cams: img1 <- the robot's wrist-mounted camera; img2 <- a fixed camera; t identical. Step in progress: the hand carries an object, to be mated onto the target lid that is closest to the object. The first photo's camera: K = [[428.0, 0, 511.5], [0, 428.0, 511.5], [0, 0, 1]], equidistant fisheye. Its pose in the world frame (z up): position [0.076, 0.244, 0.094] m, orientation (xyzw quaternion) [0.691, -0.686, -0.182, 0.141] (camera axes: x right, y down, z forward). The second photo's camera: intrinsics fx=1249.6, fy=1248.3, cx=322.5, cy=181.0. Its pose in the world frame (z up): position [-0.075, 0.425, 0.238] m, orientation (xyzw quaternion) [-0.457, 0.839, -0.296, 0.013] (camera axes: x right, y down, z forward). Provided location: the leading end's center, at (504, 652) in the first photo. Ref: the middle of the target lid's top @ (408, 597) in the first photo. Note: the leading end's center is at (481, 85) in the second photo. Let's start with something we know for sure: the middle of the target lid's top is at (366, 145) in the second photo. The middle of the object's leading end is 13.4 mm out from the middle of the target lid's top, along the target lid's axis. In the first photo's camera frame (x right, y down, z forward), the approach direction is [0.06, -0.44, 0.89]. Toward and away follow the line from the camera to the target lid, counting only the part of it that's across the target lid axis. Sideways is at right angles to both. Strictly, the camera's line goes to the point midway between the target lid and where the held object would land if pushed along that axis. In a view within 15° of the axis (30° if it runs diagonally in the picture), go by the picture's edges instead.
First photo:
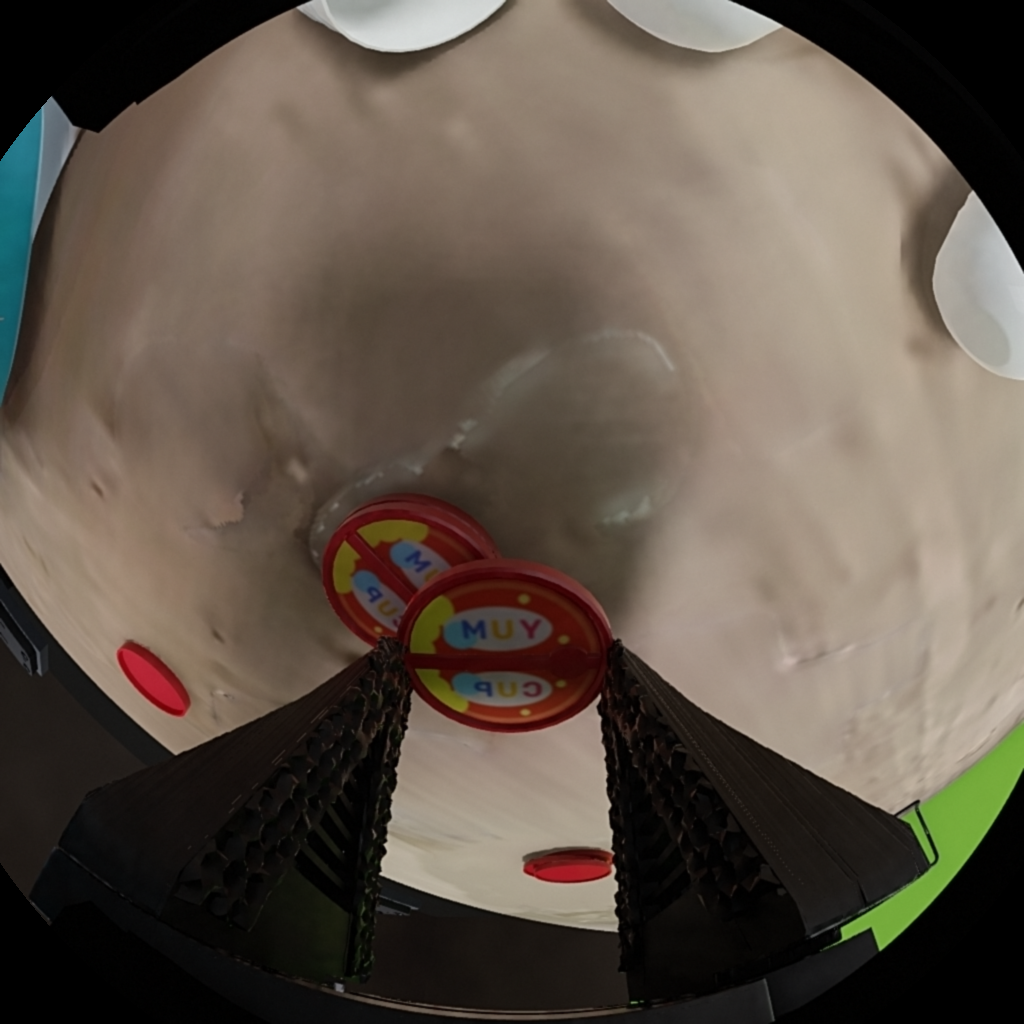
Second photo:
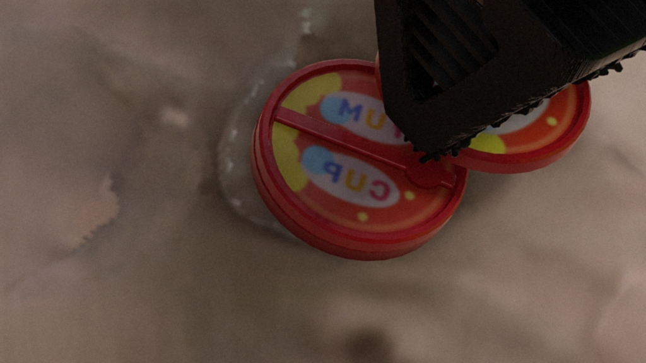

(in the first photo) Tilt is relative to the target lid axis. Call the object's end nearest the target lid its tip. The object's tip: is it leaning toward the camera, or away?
away
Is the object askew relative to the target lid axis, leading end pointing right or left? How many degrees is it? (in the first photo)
1 degree right
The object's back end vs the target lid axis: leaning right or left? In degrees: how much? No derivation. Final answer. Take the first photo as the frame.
1 degree left
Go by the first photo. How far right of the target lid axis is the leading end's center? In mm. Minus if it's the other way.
26.3
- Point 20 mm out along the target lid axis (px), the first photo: (386, 650)
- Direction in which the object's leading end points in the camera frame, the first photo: [0.05, -0.36, 0.93]
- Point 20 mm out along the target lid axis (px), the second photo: (392, 96)
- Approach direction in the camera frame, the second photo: [-0.25, 0.51, 0.82]
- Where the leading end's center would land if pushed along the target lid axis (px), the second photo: (461, 117)
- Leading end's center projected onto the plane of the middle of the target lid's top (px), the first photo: (508, 616)
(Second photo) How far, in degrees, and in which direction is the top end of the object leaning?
5° to the left
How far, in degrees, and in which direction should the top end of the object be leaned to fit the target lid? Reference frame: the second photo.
5° to the right
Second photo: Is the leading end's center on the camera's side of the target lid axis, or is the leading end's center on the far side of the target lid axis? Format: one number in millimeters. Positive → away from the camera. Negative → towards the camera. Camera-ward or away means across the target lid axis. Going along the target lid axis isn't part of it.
21.1
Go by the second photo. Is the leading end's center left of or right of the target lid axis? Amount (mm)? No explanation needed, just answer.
15.9 mm right
